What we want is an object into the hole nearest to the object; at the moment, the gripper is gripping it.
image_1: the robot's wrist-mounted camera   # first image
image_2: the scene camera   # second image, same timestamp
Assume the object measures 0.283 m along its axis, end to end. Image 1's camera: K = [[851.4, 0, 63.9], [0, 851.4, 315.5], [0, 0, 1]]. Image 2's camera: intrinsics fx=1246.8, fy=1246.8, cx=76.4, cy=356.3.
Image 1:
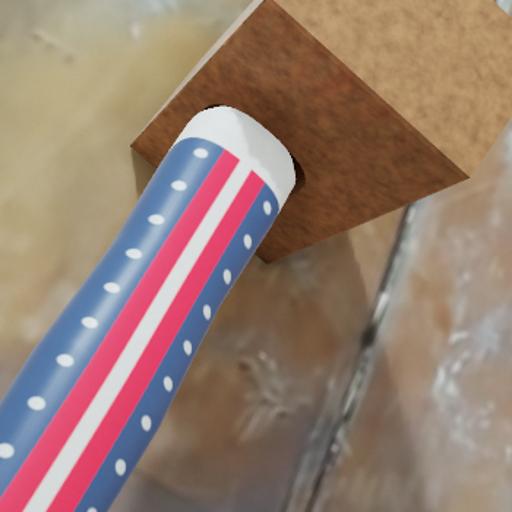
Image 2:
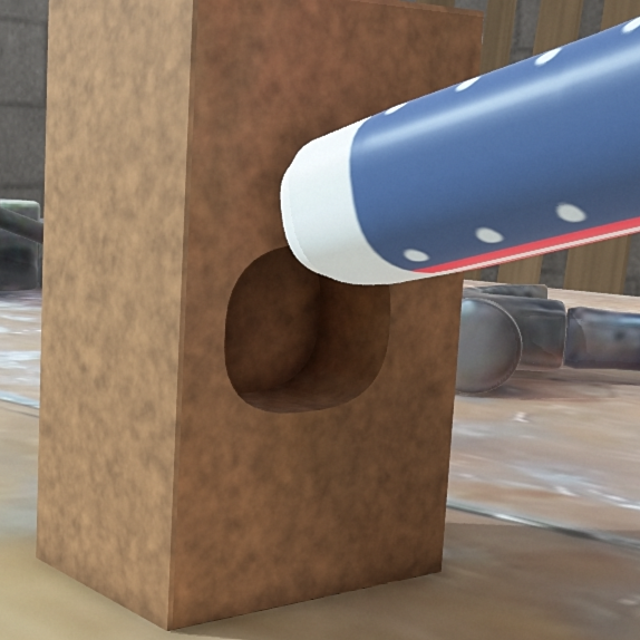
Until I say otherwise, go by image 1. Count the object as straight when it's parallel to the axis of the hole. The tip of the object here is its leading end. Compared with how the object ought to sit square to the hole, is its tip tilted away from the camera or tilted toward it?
Away from the camera

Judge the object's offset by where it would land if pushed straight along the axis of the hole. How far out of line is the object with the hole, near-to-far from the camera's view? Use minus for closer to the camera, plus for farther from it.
-19 mm

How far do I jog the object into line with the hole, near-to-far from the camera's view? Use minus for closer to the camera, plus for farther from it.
+19 mm

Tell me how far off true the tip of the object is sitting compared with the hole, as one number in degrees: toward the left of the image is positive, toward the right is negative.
4°
